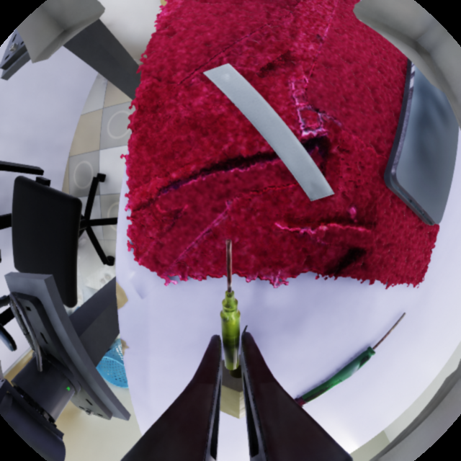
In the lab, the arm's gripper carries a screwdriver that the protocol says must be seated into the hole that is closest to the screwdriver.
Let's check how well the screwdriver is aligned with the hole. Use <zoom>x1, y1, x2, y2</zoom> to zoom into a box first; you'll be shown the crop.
<zoom>170, 310, 270, 410</zoom>
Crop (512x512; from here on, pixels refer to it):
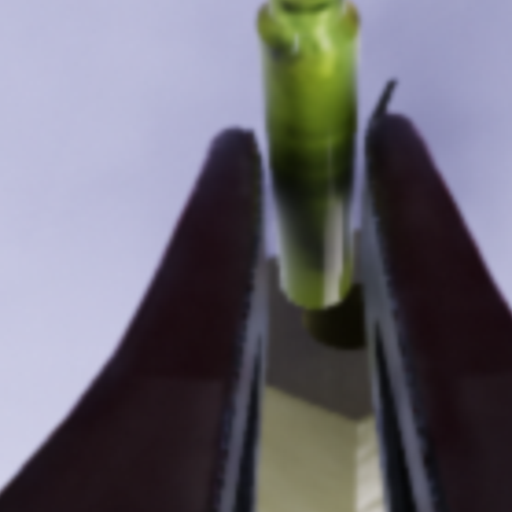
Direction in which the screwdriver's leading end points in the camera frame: [0.02, 0.92, 0.40]
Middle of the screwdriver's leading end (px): (316, 282)
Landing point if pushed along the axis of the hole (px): (318, 343)
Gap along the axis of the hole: 12.7 mm
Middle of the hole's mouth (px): (350, 316)
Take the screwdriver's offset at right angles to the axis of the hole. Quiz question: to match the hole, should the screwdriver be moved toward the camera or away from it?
Away from it
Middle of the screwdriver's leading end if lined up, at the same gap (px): (350, 253)
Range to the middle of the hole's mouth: 14.1 cm
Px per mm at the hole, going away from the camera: 5.8
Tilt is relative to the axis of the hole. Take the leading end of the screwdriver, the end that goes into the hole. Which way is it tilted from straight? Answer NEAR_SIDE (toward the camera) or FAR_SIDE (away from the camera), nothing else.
FAR_SIDE
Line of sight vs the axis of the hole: 38°
